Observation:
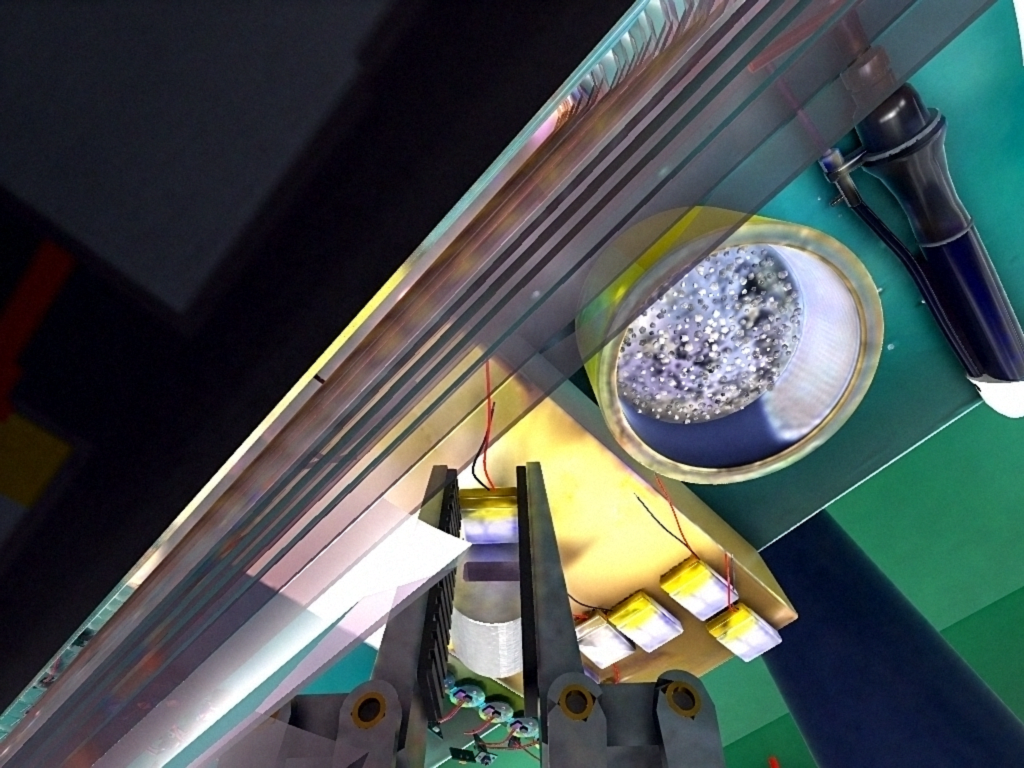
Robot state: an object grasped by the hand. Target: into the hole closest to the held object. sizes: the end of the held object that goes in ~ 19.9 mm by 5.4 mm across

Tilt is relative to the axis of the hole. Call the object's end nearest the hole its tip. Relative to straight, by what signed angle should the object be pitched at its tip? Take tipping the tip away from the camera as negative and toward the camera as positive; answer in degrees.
+7°

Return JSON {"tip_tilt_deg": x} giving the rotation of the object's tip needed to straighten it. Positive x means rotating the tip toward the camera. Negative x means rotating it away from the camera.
{"tip_tilt_deg": 7}

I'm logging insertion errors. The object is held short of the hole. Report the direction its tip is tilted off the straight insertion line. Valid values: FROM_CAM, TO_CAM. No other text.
FROM_CAM

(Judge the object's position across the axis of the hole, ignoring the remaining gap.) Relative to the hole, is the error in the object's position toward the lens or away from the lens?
Away from the lens

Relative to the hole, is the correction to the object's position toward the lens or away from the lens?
Toward the lens

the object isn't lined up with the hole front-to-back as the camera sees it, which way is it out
back, away from the camera
